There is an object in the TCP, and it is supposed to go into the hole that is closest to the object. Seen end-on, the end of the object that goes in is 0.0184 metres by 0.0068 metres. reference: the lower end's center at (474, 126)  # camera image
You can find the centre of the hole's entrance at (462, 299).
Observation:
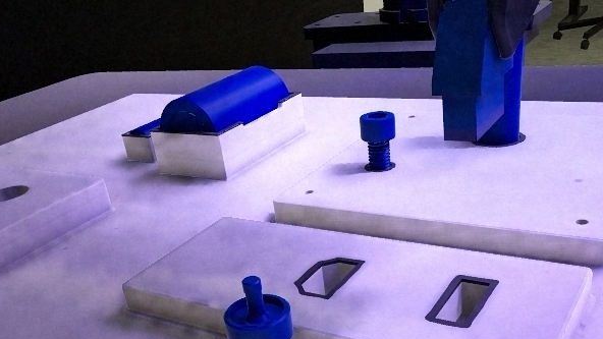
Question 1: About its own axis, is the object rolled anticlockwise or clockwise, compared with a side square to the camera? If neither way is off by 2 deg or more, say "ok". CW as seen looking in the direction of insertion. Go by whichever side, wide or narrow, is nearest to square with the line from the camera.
Clockwise
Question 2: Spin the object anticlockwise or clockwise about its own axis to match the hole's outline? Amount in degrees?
Clockwise, 1 deg
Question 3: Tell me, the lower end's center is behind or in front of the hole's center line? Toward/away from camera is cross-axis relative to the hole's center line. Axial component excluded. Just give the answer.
Behind
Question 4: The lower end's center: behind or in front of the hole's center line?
Behind
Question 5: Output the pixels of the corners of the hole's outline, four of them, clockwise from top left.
(461, 278), (490, 283), (463, 324), (432, 317)
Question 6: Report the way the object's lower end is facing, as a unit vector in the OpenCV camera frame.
[0.15, 0.85, 0.50]
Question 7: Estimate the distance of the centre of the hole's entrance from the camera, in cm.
16.1 cm
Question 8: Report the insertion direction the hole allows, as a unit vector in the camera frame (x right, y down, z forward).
[0.13, 0.86, 0.50]
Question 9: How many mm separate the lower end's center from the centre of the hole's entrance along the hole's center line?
41.7 mm
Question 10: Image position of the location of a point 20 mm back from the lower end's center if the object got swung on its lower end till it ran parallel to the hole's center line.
(475, 24)
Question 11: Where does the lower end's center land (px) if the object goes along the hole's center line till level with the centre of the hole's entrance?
(473, 296)
